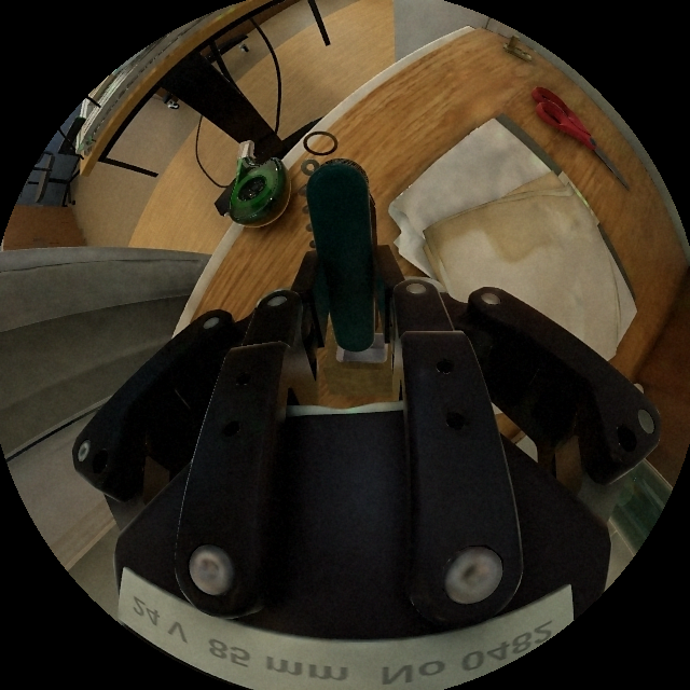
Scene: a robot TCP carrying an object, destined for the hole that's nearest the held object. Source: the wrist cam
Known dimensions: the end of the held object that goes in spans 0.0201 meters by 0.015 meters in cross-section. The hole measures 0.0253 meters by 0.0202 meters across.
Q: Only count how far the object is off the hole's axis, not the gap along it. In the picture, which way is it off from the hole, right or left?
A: left
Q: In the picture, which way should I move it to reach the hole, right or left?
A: right
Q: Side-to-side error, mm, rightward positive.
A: -3.0 mm
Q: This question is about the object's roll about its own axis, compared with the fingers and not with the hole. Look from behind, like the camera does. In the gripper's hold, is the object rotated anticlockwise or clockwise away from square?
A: It's rotated clockwise by 5.6 degrees.
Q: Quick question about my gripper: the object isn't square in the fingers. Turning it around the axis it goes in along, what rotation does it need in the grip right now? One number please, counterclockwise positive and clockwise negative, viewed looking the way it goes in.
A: 5.6°
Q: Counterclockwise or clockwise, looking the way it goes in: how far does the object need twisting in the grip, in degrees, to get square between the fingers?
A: counterclockwise, 5.6 degrees
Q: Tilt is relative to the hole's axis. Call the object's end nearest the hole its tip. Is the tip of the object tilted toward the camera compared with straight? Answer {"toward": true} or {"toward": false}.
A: {"toward": false}
